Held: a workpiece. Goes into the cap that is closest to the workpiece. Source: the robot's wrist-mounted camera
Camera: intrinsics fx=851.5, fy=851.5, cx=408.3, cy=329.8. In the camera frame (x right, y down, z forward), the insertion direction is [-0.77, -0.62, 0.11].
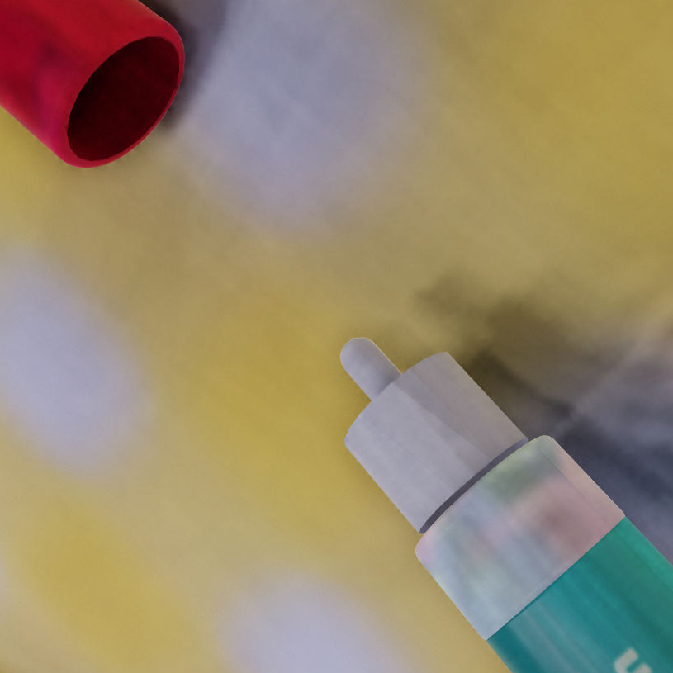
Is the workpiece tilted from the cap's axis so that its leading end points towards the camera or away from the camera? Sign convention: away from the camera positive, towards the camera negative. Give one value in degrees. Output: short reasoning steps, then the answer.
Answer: If it were straight, the workpiece would be seen about 81° from end-on
It's seen about 71° from end-on
Its tail end leans 81 - 71 = 10° towards the camera, so its leading end points away from the camera
=> +10
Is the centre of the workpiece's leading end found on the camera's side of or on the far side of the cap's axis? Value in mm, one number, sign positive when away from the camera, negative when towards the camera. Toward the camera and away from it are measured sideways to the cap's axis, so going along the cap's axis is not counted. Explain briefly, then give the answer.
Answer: Leading end at (347, 342), cap at (124, 100)
Gap along the axis ≈ 30.6 mm
Pushed straight in, it lands at (102, 142)
Its miss has a component of 9.8 px away from the camera
Scale that way ≈ 5.57 px/mm
Offset = 9.8 / 5.57 = 1.8 mm
=> +1.8
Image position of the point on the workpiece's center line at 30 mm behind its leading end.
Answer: (577, 603)
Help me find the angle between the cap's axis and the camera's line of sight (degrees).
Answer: 61 deg
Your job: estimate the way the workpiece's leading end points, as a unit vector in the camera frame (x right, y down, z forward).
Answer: [-0.65, -0.70, 0.30]
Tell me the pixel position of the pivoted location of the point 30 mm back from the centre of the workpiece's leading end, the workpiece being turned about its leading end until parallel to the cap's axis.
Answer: (609, 555)
